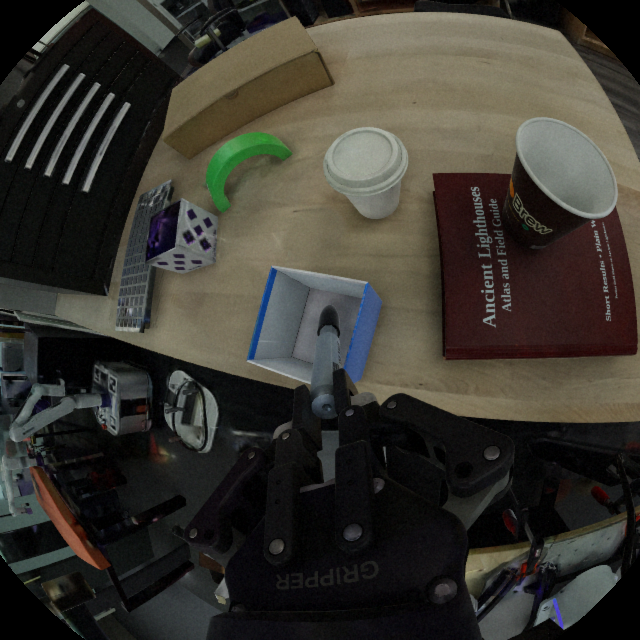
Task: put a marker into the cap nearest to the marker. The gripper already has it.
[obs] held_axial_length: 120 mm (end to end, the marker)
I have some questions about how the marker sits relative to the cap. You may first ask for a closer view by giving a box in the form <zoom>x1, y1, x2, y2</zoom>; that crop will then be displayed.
<zoom>270, 290, 370, 390</zoom>
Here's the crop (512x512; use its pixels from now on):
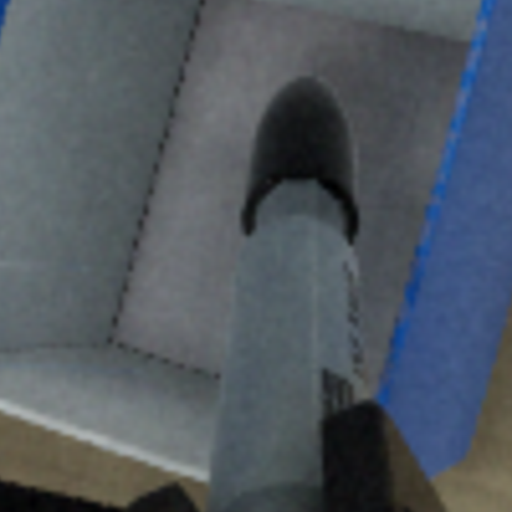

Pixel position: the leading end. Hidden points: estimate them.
(299, 220)

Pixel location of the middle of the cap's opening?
(300, 223)

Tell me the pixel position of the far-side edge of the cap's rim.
(298, 263)

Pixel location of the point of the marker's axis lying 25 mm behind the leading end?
(298, 272)

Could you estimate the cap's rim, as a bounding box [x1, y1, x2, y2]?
[253, 182, 347, 262]

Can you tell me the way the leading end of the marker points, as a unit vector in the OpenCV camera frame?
[0.03, -0.31, 0.95]

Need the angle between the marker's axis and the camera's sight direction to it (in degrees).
21

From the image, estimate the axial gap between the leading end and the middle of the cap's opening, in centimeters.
0.31

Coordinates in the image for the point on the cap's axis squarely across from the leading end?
(300, 232)

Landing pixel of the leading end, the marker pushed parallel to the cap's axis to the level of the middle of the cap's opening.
(300, 211)

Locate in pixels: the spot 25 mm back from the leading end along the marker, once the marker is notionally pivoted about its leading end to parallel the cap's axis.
(295, 297)

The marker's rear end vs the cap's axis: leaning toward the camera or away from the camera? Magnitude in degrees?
11 degrees toward

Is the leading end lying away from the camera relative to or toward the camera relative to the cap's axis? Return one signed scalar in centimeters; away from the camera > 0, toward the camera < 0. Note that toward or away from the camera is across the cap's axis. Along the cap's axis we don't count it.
-0.27

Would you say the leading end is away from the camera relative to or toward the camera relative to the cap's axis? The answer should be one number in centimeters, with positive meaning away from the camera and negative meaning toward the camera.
-0.27

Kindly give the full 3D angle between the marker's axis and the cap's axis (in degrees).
11
